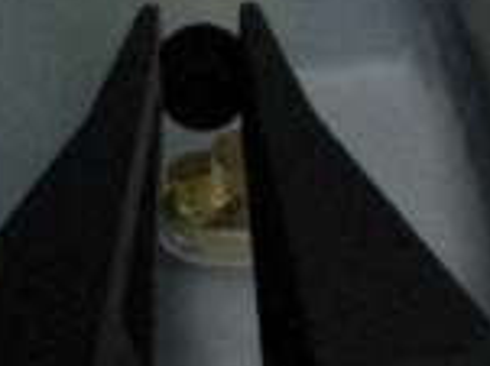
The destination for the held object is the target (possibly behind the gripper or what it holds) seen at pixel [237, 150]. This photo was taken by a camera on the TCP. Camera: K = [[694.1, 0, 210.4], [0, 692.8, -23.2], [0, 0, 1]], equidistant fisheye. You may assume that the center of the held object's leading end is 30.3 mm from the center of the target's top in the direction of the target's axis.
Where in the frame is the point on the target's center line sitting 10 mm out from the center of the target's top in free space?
[238, 133]
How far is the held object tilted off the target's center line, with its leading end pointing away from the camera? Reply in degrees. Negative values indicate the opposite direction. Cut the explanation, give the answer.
-12
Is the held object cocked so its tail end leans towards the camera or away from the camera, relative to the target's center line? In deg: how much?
away, 12 degrees
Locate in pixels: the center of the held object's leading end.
[203, 101]
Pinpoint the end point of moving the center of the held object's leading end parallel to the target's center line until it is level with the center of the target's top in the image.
[207, 160]
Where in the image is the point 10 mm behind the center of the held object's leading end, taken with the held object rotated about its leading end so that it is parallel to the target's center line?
[201, 75]
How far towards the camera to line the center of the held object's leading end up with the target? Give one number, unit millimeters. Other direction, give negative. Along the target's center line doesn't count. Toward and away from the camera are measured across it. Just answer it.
-2
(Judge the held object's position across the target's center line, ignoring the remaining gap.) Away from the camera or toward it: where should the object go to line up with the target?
Away from it
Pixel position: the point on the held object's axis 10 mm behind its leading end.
[202, 65]
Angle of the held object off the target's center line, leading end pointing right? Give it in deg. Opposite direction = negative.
0
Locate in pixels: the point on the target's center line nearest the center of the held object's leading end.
[240, 90]
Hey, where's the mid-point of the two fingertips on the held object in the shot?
[200, 23]
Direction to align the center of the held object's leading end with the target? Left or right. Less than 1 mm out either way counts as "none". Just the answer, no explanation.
right
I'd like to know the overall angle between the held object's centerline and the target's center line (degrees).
12 degrees
